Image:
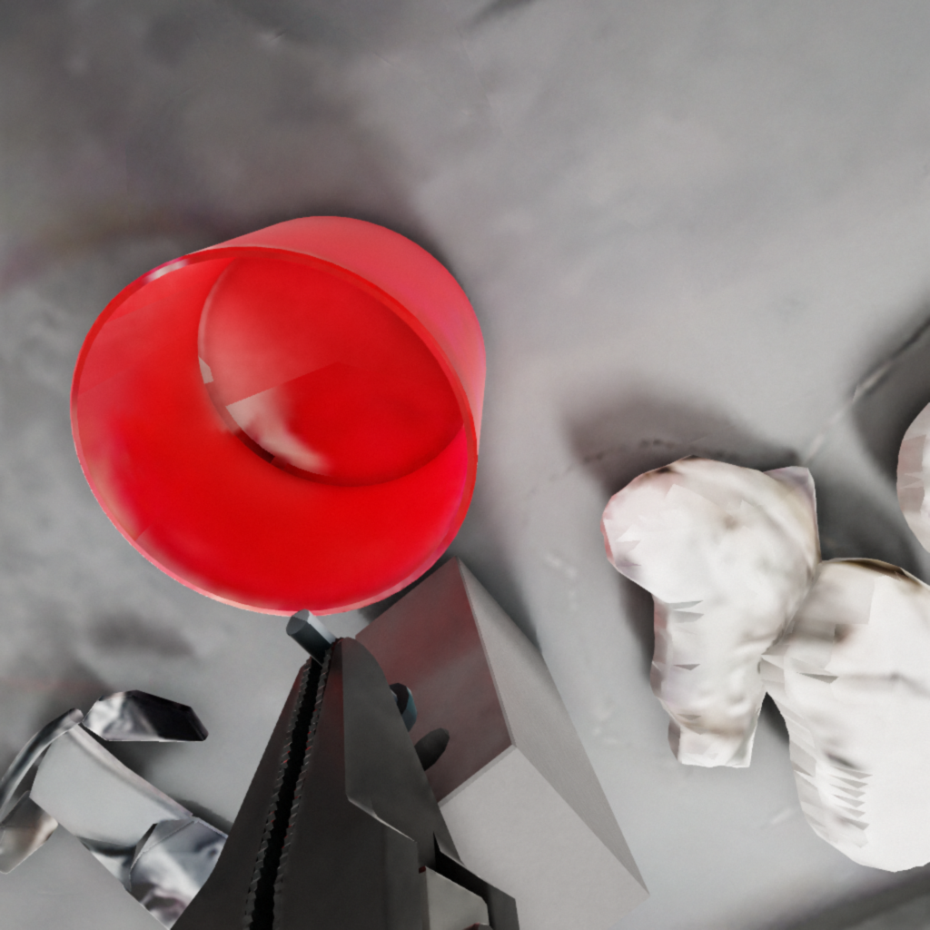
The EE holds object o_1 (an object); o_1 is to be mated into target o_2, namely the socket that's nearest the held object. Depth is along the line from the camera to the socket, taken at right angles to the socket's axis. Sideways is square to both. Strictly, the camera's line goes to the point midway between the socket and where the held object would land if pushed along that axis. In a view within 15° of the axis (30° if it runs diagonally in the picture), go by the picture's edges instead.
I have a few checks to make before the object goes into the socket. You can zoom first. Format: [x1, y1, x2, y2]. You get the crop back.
[180, 480, 500, 800]
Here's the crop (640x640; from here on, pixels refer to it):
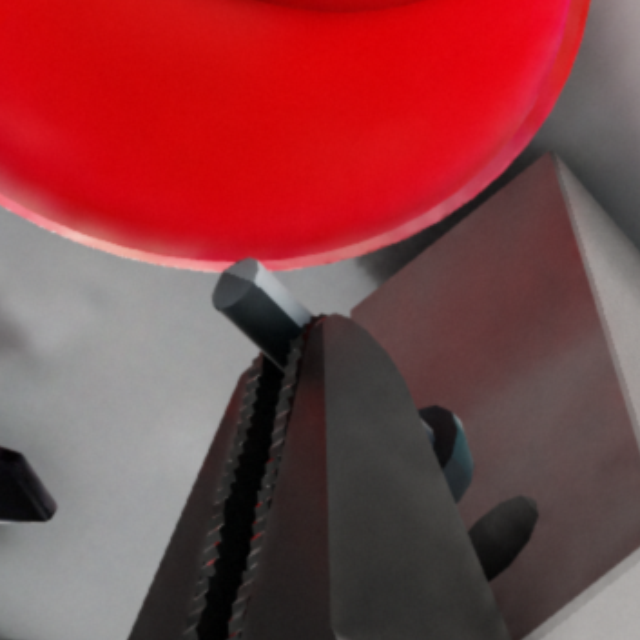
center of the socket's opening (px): [492, 543]
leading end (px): [447, 485]
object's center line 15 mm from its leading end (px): [302, 346]
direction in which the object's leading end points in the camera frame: [0.58, 0.70, 0.41]
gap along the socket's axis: 5.2 mm
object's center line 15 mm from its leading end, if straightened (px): [299, 326]
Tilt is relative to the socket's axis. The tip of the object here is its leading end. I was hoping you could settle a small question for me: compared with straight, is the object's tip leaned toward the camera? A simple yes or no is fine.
No
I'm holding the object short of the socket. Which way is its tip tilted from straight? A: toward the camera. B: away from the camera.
B
